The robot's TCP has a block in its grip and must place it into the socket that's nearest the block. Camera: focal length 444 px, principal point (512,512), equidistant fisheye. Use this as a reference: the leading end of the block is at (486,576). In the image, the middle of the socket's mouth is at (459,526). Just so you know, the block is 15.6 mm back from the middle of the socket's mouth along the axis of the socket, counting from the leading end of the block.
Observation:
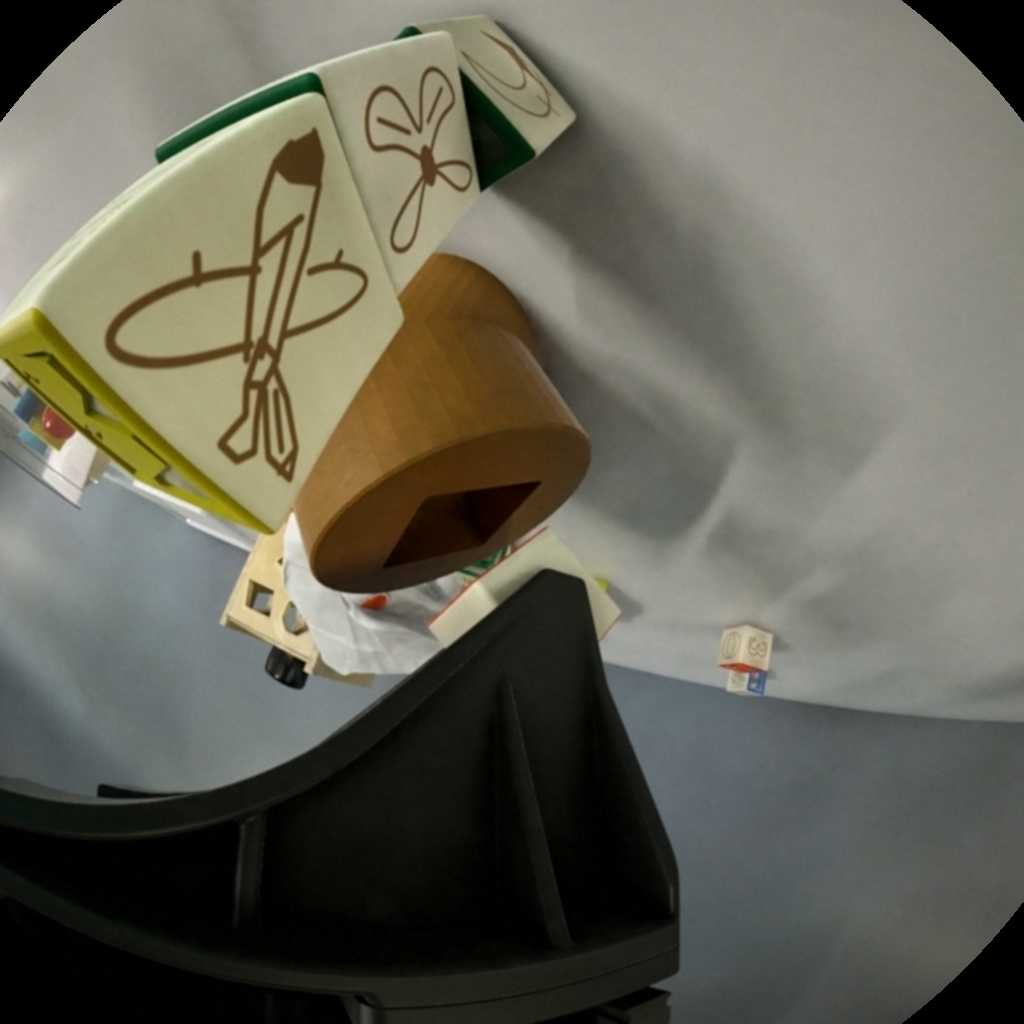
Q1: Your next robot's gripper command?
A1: Tilt the block's rear end 13 deg to the left and 10 deg nearer to the camera, pivoting on its leading end. Then guide it straight in.
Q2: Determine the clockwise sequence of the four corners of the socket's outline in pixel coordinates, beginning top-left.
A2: (424,496), (543,480), (483,545), (380,569)
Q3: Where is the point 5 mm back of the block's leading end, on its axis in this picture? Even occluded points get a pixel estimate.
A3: (498,590)
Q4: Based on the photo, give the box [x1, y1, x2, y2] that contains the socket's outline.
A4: [380, 480, 543, 569]
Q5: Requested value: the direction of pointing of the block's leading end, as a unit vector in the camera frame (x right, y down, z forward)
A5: [-0.64, -0.76, 0.13]
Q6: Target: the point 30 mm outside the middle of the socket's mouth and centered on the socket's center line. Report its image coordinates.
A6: (509,626)
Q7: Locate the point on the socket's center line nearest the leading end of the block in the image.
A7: (484,577)
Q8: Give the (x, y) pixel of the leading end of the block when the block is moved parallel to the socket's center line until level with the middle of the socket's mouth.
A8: (461,525)
